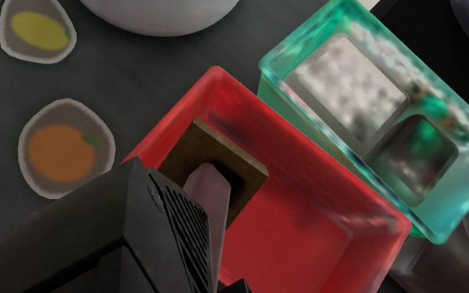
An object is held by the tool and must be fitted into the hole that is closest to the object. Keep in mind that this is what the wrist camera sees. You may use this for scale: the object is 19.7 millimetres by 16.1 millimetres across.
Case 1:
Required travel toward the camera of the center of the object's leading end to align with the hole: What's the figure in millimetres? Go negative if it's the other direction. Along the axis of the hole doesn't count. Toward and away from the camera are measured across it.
0
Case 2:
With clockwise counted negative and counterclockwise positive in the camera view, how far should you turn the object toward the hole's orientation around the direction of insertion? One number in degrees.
+11°
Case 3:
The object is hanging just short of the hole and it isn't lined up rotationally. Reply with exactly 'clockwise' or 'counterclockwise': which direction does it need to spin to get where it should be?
counterclockwise
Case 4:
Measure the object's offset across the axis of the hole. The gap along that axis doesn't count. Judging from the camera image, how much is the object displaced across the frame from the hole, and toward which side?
5 mm toward the left
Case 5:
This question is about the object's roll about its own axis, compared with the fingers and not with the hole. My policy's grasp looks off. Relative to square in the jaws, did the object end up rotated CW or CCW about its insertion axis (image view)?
CCW
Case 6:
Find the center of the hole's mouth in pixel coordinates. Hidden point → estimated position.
(219, 185)
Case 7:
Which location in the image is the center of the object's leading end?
(209, 183)
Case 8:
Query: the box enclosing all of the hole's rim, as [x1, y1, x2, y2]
[192, 160, 246, 209]
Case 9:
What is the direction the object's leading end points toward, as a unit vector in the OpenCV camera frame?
[0.07, -0.22, 0.97]
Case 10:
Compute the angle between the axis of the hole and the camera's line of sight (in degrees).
18 degrees
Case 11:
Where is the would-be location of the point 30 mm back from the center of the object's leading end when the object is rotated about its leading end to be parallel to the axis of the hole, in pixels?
(205, 204)
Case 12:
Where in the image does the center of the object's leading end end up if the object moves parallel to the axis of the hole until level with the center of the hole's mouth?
(209, 183)
